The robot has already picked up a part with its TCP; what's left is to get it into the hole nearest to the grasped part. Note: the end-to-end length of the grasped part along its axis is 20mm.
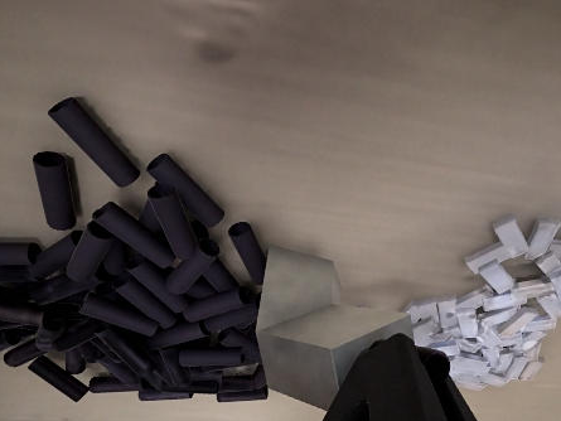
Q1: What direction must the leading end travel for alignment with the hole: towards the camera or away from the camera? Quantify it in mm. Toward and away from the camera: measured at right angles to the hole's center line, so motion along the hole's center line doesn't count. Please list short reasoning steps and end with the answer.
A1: Leading end at (380, 353), hole at (368, 366)
Gap along the axis ≈ 2.7 mm
Pushed straight in, it lands at (372, 351)
Its miss has a component of 0.1 px away from the camera
Scale that way ≈ 3.23 px/mm
Offset = 0.1 / 3.23 = 0.0 mm
Final answer: 0.0 mm

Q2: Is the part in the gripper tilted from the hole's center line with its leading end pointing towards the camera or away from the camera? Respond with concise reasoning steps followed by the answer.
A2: If it were straight, the part would be seen about 45° from end-on
It's seen about 32° from end-on
Its back end leans 45 - 32 = 13° towards the camera, so its leading end points away from the camera
Final answer: Away
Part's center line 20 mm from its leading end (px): (436, 367)
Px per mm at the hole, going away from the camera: 3.2
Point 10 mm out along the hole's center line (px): (401, 374)
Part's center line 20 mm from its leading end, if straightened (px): (453, 369)
